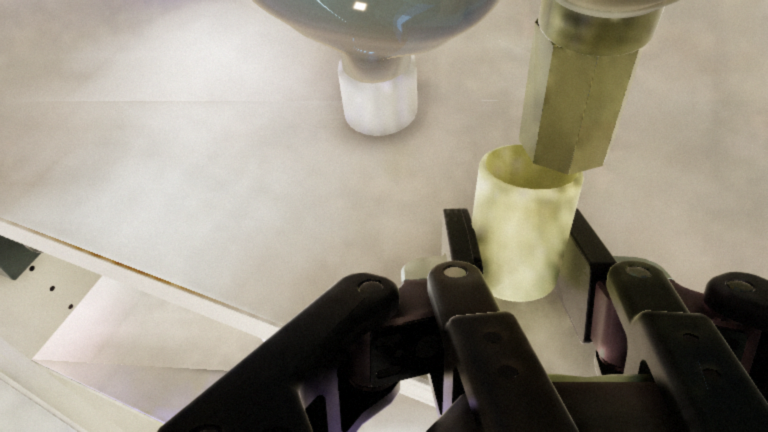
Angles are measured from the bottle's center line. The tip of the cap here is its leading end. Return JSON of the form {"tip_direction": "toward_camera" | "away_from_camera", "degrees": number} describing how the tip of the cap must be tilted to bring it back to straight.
{"tip_direction": "toward_camera", "degrees": 17}

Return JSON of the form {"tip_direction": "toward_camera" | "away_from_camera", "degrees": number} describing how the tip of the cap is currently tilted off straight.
{"tip_direction": "away_from_camera", "degrees": 17}

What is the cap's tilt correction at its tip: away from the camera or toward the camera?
The tip needs 17° toward the camera.

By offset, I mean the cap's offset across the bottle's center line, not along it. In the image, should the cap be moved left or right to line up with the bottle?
Right

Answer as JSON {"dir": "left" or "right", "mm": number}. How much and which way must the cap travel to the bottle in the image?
{"dir": "right", "mm": 6.6}
